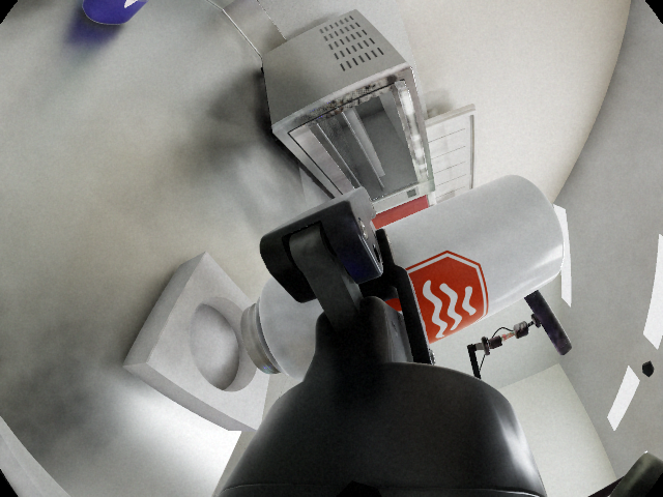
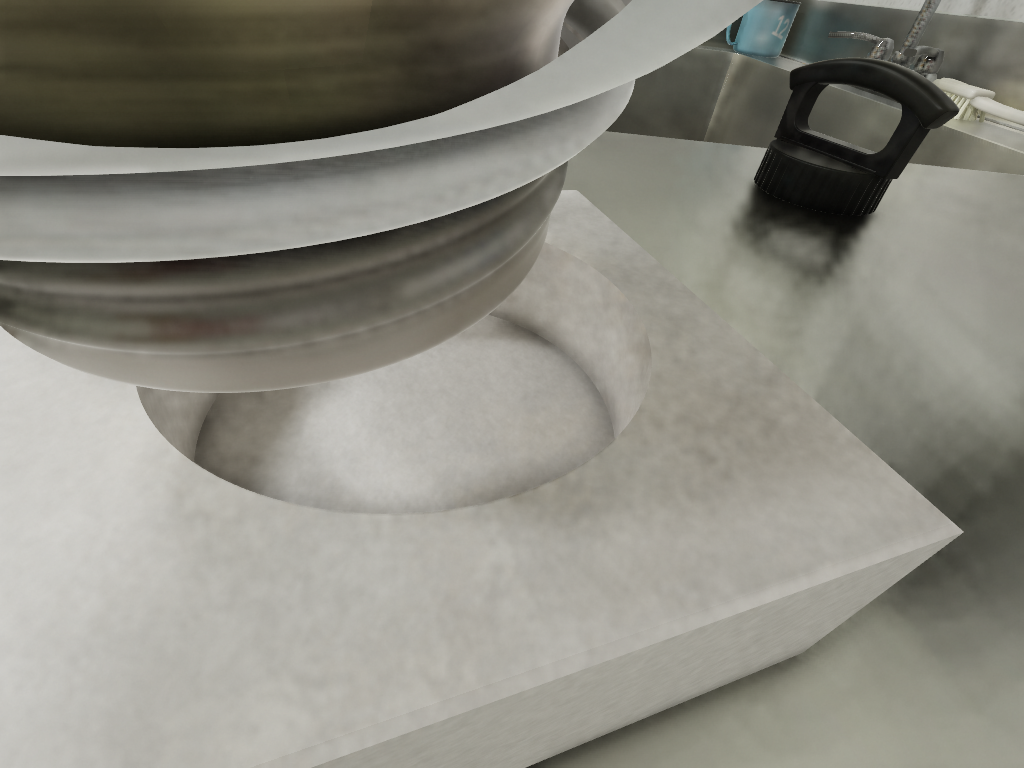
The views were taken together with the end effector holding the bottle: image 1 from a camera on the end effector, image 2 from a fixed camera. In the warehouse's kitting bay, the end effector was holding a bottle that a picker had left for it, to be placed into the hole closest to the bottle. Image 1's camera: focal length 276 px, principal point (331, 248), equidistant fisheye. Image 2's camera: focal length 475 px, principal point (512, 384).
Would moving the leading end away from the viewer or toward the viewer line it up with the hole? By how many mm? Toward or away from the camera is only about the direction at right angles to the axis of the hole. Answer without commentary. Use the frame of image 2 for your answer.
9.3 mm away

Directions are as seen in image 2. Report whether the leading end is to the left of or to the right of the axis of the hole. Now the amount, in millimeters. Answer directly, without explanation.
13.8 mm left

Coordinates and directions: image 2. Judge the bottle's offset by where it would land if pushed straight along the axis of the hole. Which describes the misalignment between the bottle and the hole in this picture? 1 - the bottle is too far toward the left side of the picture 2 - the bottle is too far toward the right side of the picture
1

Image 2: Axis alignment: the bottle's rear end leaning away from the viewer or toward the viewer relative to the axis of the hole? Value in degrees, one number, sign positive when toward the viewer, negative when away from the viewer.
9.7

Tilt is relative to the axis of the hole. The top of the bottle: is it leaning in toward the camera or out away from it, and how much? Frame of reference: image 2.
In toward the camera, 9.7 degrees
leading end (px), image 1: (261, 340)
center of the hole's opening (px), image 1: (227, 343)
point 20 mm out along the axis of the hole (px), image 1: (245, 339)
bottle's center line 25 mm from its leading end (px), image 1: (288, 330)
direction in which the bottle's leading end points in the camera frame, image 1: [-0.91, 0.39, 0.12]
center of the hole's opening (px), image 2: (417, 310)
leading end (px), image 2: (299, 195)
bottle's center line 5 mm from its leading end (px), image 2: (286, 151)
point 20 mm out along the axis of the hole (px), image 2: (413, 187)
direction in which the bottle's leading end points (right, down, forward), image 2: [-0.09, 0.62, 0.78]
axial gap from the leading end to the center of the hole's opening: 22.2 mm
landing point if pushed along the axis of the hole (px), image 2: (328, 351)
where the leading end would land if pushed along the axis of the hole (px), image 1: (241, 344)

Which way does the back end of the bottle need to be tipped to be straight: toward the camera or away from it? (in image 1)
The back end needs to be tipped toward the camera.

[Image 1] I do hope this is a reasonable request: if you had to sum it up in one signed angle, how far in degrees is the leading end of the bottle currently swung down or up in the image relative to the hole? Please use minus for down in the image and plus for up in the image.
-4.1°

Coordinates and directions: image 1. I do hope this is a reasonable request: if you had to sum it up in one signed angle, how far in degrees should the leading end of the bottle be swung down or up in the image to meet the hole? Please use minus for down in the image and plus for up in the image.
+4.1°
